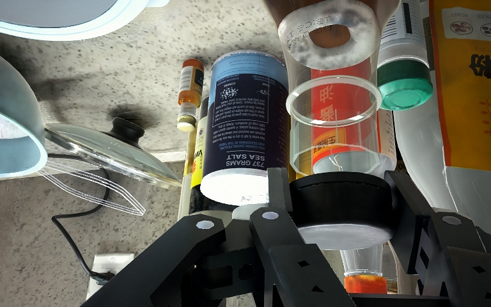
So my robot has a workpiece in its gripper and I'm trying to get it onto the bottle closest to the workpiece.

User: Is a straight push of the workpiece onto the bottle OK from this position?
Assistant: Yes. It's lined up and straight, so guide it straight on.
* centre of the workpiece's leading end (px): (335, 191)
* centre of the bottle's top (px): (334, 163)
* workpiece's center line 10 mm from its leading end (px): (337, 216)
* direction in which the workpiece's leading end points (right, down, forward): [0.04, -0.90, 0.44]
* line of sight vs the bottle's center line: 66 deg
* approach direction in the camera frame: [0.05, -0.90, 0.43]
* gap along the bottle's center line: 11.7 mm
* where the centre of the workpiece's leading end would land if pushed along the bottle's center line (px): (334, 163)
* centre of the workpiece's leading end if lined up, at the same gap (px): (335, 191)
